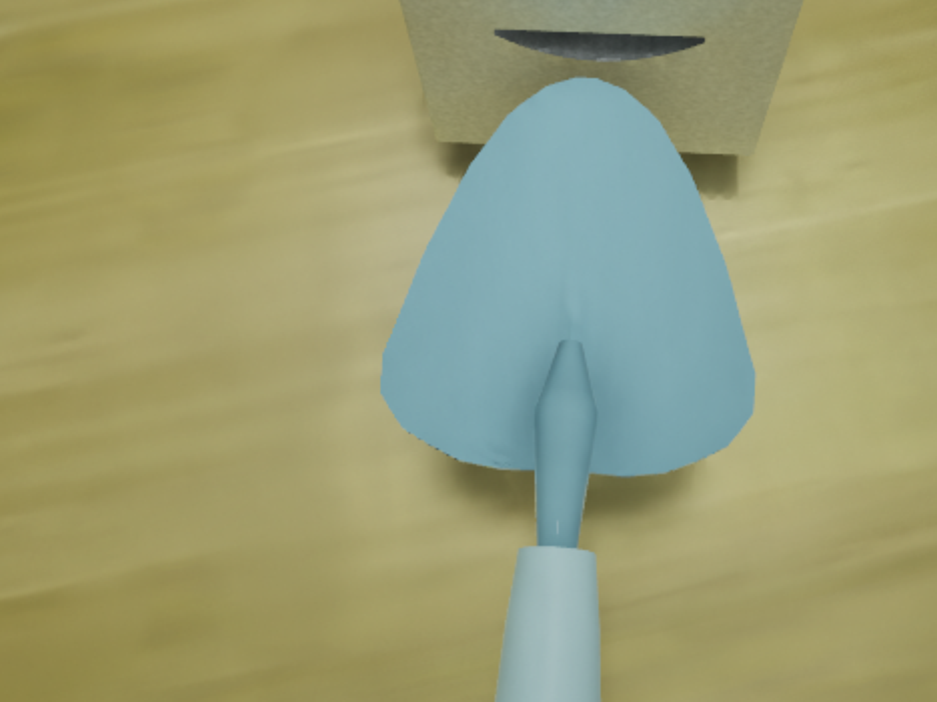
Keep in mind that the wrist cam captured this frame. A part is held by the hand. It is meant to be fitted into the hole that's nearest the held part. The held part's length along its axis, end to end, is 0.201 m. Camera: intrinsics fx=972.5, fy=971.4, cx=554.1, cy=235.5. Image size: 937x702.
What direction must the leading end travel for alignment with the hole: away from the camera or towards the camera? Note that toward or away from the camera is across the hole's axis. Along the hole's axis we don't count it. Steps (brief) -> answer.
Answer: Leading end at (585, 79), hole at (598, 47)
Gap along the axis ≈ 7.5 mm
Pushed straight in, it lands at (587, 52)
Its miss has a component of 5.5 px away from the camera
Scale that way ≈ 2.56 px/mm
Offset = 5.5 / 2.56 = 2.1 mm
=> towards
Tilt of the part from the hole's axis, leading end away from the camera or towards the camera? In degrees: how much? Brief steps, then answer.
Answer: If it were straight, the part would be seen about 56° from end-on
It's seen about 56° from end-on
Its tail end leans 56 - 56 = 0°
=> 0 degrees
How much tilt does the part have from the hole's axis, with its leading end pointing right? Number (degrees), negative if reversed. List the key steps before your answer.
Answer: Leading end at (585, 79)
50 mm back along its center line: (574, 280)
If it were straight, that would be at (573, 280)
The difference has a component of 1.2 px right
At about 4.8 px/mm, that's 1.2 / 4.8 = 0.2 mm
Its tail end leans asin(0.2 / 50) = 0° that way
=> 0
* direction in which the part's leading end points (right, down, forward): [0.06, -0.91, 0.42]
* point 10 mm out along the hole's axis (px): (596, 83)
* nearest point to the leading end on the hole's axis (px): (597, 74)
